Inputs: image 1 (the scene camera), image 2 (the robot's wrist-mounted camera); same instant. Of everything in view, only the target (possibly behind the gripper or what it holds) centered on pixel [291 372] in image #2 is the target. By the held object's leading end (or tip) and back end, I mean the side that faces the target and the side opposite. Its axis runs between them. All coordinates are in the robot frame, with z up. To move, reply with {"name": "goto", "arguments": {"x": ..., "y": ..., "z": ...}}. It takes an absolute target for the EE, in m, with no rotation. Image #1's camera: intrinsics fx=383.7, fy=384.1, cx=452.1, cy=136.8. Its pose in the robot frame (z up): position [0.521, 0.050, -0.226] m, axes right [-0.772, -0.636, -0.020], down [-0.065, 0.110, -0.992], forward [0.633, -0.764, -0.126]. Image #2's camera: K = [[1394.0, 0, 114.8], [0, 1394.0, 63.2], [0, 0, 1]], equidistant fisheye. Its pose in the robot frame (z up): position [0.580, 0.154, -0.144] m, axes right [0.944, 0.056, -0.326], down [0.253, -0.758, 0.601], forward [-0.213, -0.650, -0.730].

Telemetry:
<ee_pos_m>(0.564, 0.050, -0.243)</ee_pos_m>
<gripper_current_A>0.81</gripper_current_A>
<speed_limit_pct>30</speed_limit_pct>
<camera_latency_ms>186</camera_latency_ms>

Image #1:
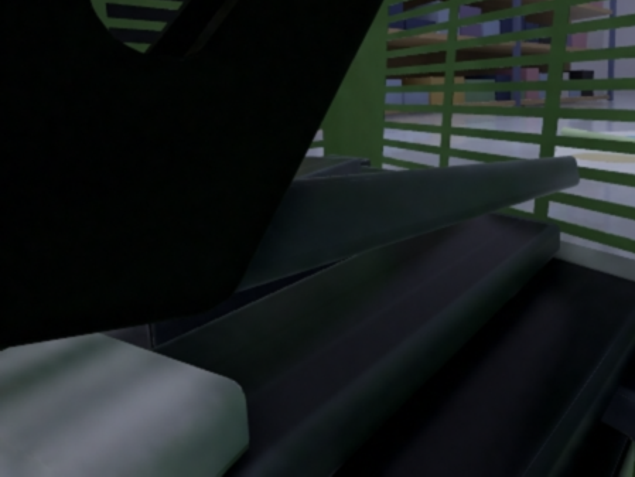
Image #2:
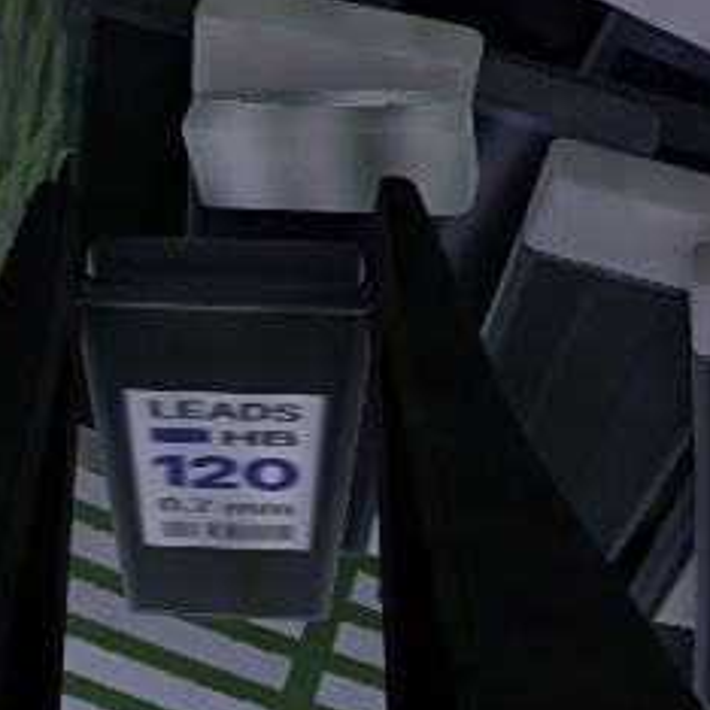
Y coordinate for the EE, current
0.050 m
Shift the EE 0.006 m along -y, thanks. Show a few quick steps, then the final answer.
Now at (0.564, 0.050, -0.243)
Move by (0.000, -0.006, 0.000)
x: 0.564 + 0.000 = 0.564
y: 0.050 - 0.006 = 0.044
z: -0.243 + 0.000 = -0.243
Answer: {"name": "goto", "arguments": {"x": 0.564, "y": 0.044, "z": -0.243}}
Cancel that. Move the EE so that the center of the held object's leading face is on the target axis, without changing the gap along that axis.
{"name": "goto", "arguments": {"x": 0.569, "y": 0.052, "z": -0.243}}
